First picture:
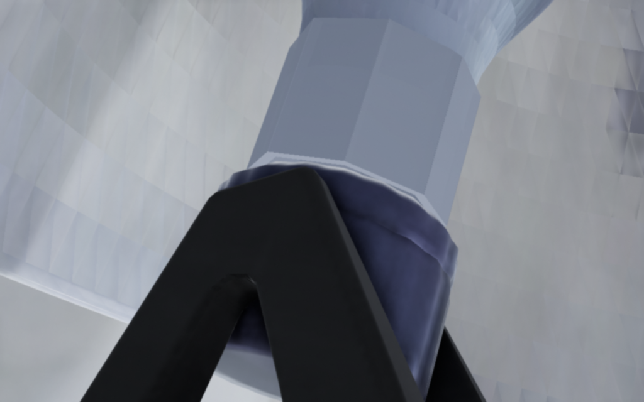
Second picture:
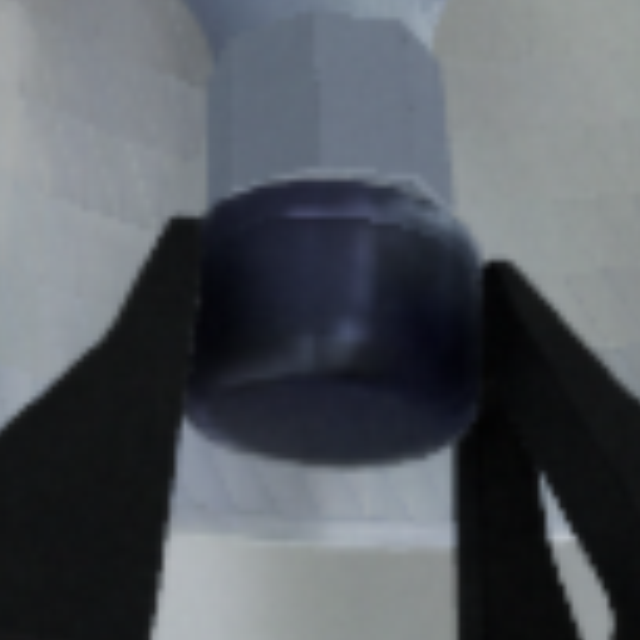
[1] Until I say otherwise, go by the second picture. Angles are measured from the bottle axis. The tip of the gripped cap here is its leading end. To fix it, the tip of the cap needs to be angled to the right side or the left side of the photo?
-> It needs to be angled to the left side.

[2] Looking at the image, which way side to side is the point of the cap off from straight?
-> Right

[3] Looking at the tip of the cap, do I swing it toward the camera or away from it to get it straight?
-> Toward

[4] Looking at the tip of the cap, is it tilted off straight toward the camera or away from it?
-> Away
